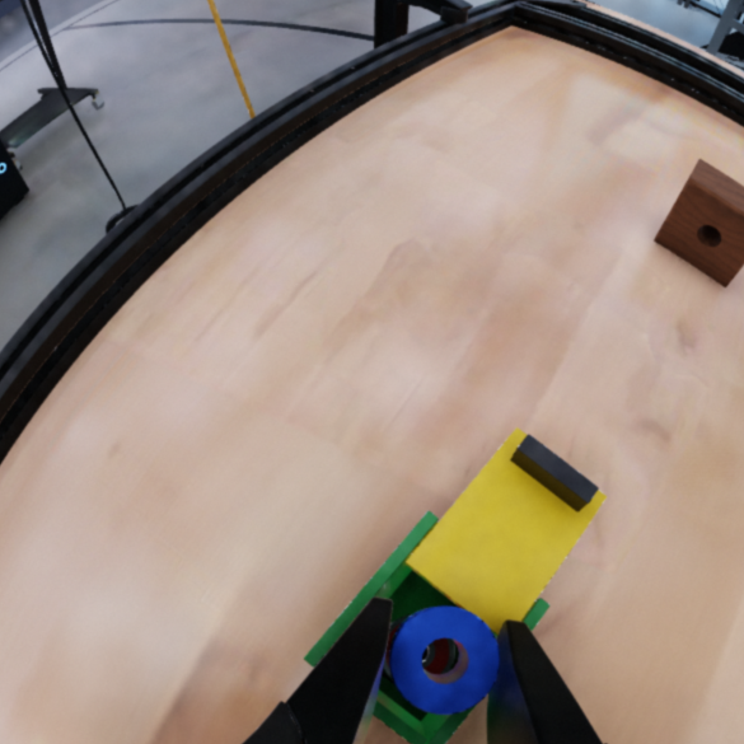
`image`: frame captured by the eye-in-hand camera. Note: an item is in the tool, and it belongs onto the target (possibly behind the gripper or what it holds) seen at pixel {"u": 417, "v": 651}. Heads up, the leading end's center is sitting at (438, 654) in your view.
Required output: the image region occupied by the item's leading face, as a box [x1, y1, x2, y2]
[389, 606, 486, 701]
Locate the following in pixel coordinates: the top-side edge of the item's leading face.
(438, 606)
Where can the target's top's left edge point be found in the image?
(378, 650)
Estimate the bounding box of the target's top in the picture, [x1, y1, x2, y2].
[378, 613, 455, 689]
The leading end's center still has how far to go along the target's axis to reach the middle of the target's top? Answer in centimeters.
Unclear when looking along the axis: about 1.70 to 3.10 cm. A look from the side would help.
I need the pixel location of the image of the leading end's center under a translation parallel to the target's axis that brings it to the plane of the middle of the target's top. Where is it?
(431, 654)
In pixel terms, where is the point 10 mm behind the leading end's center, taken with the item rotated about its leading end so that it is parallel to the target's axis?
(442, 654)
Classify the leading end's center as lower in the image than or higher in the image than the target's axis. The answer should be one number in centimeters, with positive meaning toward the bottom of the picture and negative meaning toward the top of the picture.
0.08
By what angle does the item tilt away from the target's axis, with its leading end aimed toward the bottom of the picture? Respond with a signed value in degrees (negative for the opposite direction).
-5
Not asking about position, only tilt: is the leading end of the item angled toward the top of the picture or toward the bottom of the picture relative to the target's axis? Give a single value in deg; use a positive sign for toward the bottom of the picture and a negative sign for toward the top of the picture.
-5
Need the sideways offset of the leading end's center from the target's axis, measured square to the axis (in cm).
0.35 cm
